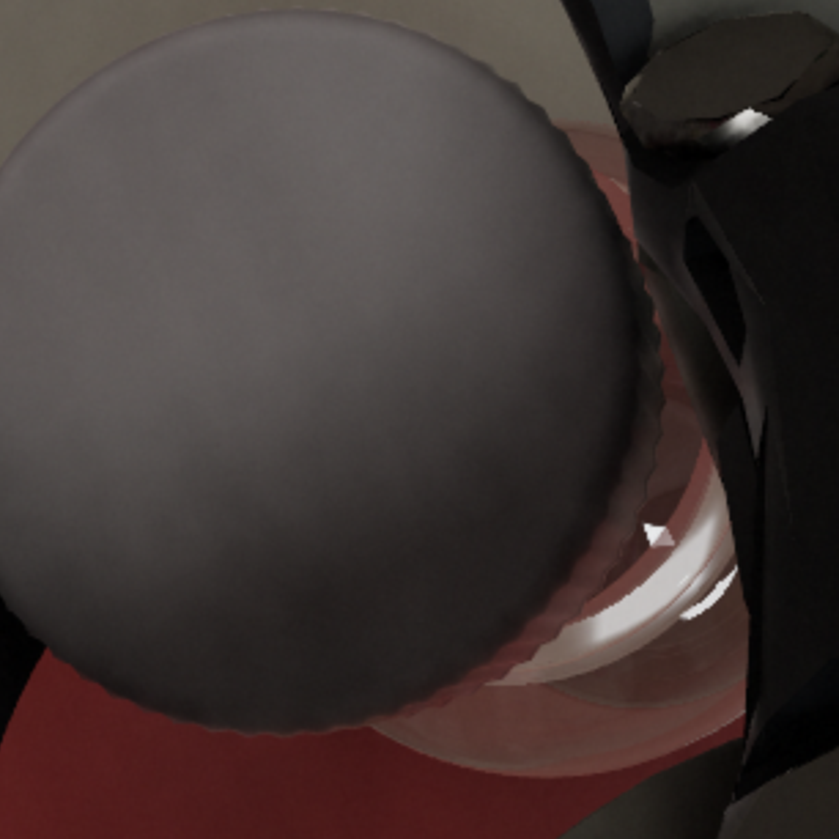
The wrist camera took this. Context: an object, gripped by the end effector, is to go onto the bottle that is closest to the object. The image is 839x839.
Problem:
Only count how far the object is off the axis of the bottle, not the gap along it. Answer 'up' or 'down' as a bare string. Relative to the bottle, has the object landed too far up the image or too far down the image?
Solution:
down

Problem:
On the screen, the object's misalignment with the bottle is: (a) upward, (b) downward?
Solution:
(b) downward

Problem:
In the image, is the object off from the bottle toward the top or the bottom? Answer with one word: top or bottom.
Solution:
bottom

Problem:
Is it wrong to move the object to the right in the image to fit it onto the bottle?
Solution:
No

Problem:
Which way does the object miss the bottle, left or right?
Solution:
left
